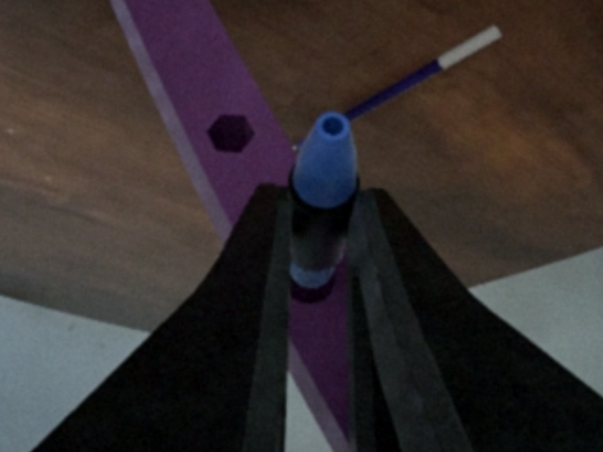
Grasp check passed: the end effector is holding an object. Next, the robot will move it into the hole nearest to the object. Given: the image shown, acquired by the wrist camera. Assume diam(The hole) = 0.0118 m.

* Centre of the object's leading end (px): x=311, y=267
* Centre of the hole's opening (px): x=308, y=277
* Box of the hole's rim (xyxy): [281, 252, 335, 303]
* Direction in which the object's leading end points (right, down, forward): [-0.08, 0.51, 0.86]
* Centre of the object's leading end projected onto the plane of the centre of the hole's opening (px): x=308, y=286
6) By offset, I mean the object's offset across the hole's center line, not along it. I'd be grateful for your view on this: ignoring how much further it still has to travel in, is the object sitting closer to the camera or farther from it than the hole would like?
closer
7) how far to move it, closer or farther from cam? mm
farther, 2.0 mm
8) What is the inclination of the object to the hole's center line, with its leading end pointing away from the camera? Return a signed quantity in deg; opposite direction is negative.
-0.6
